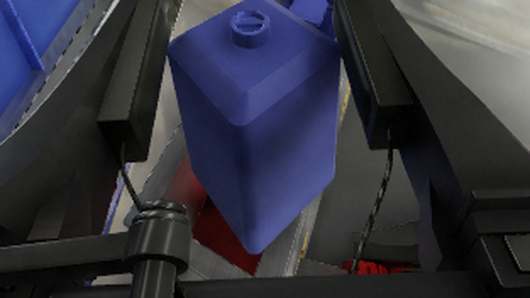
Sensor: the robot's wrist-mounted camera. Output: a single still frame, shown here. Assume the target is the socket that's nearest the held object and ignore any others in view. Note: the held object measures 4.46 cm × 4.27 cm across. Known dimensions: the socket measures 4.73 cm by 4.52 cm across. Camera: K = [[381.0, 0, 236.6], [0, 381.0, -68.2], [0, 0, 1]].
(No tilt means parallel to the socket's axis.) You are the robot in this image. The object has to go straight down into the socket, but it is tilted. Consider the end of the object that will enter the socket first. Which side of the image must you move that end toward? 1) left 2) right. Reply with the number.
2
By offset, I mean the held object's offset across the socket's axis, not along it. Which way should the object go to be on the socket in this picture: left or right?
left
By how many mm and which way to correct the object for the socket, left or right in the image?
14.3 mm left
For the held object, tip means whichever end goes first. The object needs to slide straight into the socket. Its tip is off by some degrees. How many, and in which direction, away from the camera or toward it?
13 degrees, toward the camera.
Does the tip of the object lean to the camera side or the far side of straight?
It leans to the camera side, by 13°.
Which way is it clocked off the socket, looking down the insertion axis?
Clockwise
